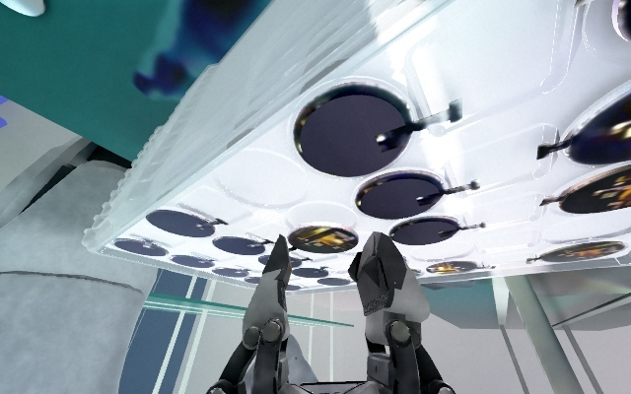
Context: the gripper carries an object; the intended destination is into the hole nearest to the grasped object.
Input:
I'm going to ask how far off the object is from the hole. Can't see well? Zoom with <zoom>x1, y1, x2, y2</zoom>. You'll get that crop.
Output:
<zoom>260, 150, 400, 290</zoom>
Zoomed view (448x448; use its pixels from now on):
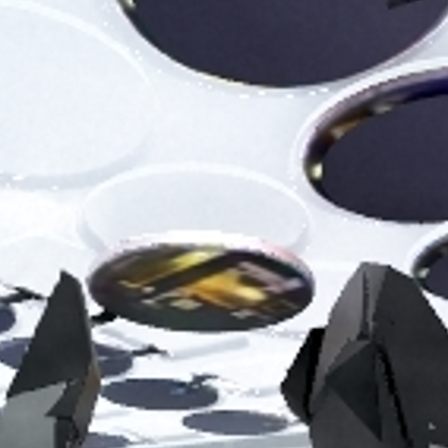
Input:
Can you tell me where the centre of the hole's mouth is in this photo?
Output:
[194, 234]
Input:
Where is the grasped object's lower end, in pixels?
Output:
[200, 281]
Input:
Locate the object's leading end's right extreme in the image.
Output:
[313, 285]
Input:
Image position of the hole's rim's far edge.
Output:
[193, 280]
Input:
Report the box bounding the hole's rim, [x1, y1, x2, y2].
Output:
[78, 172, 313, 280]
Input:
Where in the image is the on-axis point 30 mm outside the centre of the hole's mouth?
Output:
[189, 378]
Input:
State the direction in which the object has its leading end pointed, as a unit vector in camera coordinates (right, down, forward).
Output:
[0.04, -0.83, 0.56]
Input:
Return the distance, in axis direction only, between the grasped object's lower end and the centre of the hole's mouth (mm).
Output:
10 mm
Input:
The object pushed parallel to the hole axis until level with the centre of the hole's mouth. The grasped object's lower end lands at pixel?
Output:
[201, 236]
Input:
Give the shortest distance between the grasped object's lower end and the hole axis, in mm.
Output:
2 mm
